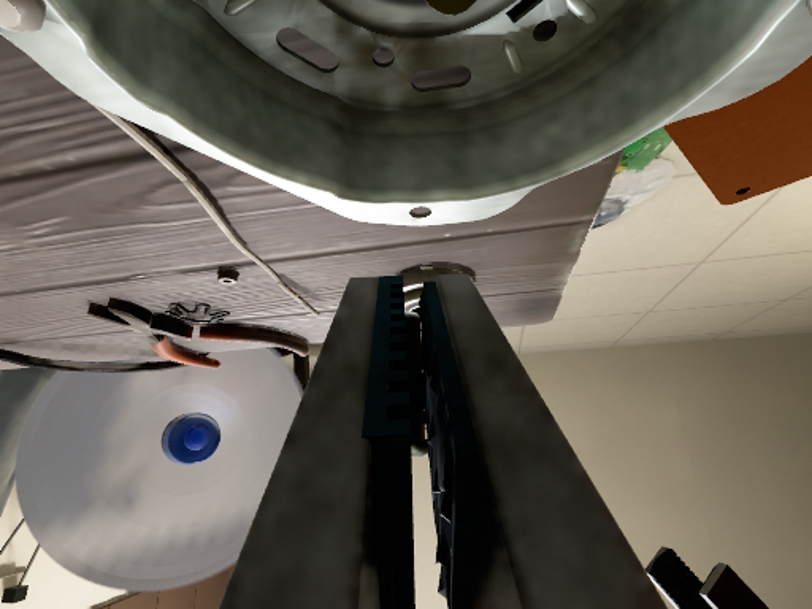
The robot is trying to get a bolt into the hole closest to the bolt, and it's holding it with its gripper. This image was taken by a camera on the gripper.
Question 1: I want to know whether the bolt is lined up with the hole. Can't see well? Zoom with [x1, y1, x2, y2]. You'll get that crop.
[250, 120, 610, 480]
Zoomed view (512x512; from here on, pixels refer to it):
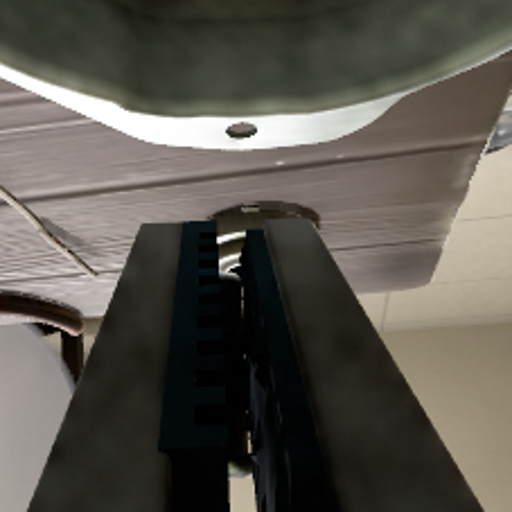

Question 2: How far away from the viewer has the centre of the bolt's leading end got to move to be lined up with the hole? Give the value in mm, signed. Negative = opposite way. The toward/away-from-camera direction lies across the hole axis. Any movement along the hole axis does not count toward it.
-0.5
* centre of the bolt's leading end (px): (225, 275)
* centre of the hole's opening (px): (241, 130)
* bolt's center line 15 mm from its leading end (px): (229, 386)
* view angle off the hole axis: 58.4°
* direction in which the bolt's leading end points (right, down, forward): [-0.03, -0.96, 0.28]
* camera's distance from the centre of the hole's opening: 9.1 cm
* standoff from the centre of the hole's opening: 22.2 mm
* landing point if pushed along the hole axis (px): (220, 133)
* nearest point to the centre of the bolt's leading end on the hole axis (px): (248, 272)
